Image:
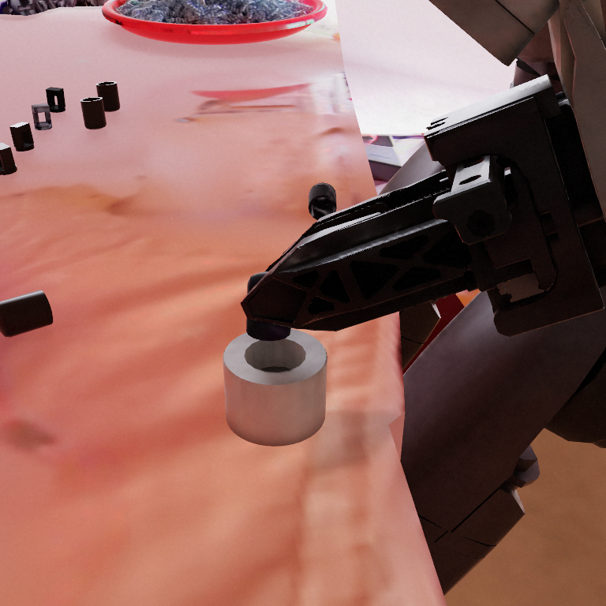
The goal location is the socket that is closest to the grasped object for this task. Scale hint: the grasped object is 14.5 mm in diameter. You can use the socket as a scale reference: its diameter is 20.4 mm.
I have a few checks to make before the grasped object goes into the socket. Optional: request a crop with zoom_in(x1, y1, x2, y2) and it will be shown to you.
zoom_in(200, 270, 330, 400)
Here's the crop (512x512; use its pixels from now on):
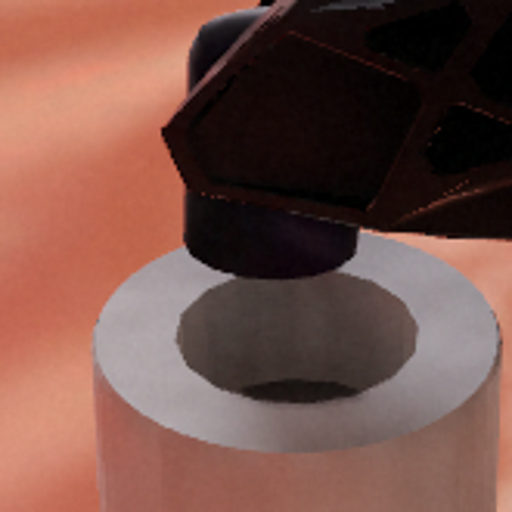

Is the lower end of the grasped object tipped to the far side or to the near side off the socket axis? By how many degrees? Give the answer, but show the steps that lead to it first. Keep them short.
If it were straight, the grasped object would be seen about 57° from end-on
It's seen about 65° from end-on
Its top leans 65 - 57 = 8° to the far side, so its lower end points to the near side
So: 8° to the near side

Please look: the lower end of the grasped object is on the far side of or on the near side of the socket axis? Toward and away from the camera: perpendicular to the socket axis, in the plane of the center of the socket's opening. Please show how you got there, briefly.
Lower end at (271, 241), socket at (297, 333)
Gap along the axis ≈ 8.1 mm
Pushed straight in, it lands at (271, 321)
Its miss has a component of 11.7 px to the far side
Scale that way ≈ 6.57 px/mm
Offset = 11.7 / 6.57 = 1.8 mm
So: Far side

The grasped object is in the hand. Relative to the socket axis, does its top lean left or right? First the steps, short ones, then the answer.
Lower end at (271, 241)
10 mm back along its center line: (274, 132)
If it were straight, that would be at (269, 139)
The difference has a component of 5.0 px right
At about 12.08 px/mm, that's 5.0 / 12.08 = 0.4 mm
Its top leans asin(0.4 / 10) = 2° that way, so its lower end points left
So: Right
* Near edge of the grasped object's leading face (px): (271, 280)
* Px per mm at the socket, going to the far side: 6.6
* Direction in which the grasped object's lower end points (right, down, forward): [-0.05, 0.92, 0.40]
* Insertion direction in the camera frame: [-0.01, 0.86, 0.51]
